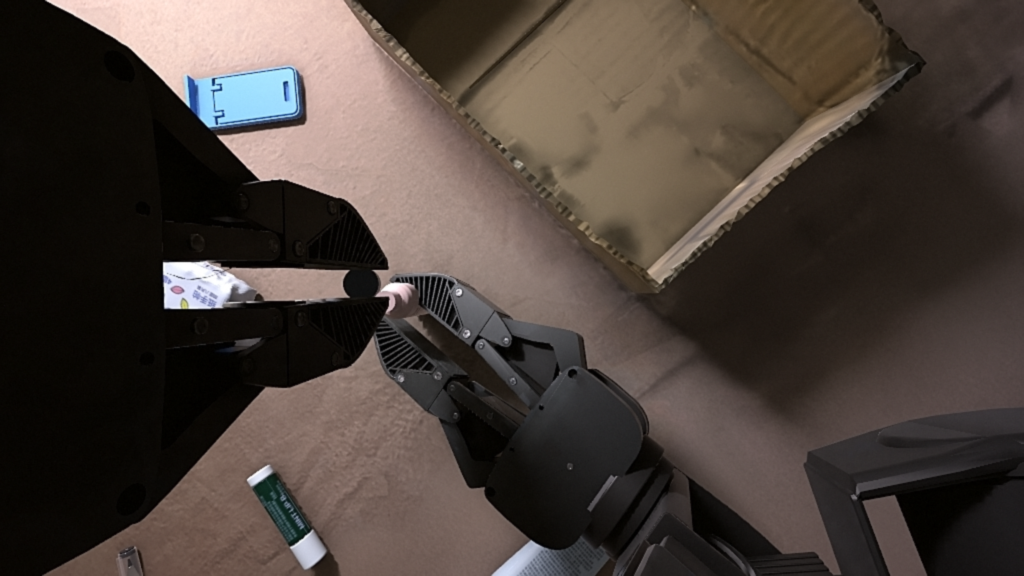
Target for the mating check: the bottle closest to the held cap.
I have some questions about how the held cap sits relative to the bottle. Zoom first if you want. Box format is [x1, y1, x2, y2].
[310, 230, 420, 340]
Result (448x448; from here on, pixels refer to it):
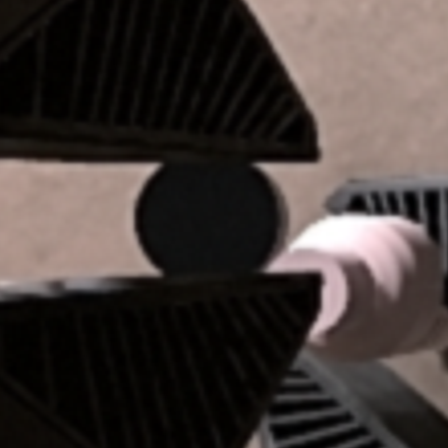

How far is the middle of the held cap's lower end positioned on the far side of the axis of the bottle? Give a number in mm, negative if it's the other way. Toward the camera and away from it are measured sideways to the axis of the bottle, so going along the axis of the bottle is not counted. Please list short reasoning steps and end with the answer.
Leading end at x=222, y=220, bottle at x=304, y=291
Gap along the axis ≈ 21.1 mm
Pushed straight on, it lands at x=292, y=223
Its miss has a component of 10.9 px farther from the camera
Scale that way ≈ 7.49 px/mm
Offset = 10.9 / 7.49 = 1.5 mm
Answer: 1.5

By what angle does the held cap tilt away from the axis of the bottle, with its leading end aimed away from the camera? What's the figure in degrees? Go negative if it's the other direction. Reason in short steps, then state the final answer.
Leading end at x=222, y=220
10 mm back along its center line: x=211, y=219
If it were straight, that would be at x=184, y=219
The difference has a component of 25.7 px closer to the camera
At about 8.64 px/mm, that's 25.7 / 8.64 = 3.0 mm
Its back end leans asin(3.0 / 10) = 17° that way, so its leading end points farther from the camera
Answer: 17
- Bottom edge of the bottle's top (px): x=304, y=336
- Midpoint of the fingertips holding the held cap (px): x=216, y=219
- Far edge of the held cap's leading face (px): x=154, y=221
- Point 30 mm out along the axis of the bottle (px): x=202, y=298
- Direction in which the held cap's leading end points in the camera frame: [-0.22, 0.00, 0.98]
